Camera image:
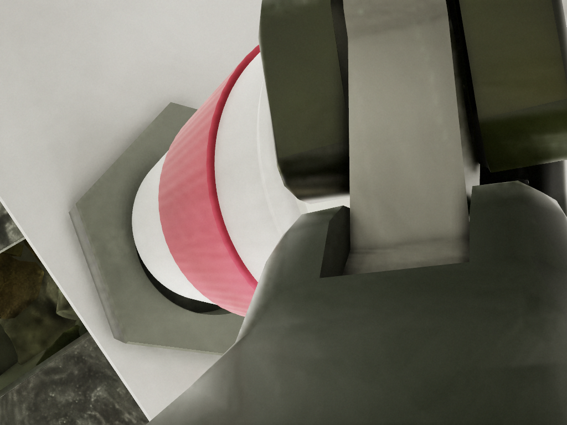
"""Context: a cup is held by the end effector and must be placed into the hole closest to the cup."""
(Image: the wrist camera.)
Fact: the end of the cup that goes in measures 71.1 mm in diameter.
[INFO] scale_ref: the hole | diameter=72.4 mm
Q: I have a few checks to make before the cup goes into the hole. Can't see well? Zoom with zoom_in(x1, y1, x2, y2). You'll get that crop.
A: zoom_in(80, 60, 410, 390)
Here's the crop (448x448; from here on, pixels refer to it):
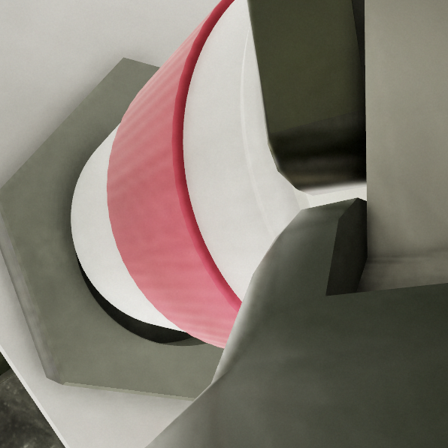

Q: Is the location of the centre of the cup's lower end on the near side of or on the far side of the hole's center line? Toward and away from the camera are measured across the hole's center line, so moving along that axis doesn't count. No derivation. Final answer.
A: Near side

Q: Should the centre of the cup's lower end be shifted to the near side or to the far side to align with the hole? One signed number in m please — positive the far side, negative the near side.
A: +0.0032

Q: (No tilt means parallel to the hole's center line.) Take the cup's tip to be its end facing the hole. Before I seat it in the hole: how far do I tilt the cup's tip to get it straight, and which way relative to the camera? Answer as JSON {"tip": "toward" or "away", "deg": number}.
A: {"tip": "away", "deg": 3}
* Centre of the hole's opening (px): [186, 233]
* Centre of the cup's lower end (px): [175, 220]
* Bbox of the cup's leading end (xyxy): [70, 118, 270, 326]
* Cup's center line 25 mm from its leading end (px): [204, 212]
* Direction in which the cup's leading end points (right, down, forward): [-0.44, 0.12, 0.89]
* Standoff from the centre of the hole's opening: 0.0029 m
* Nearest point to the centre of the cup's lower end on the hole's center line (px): [189, 232]
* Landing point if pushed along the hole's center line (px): [172, 221]
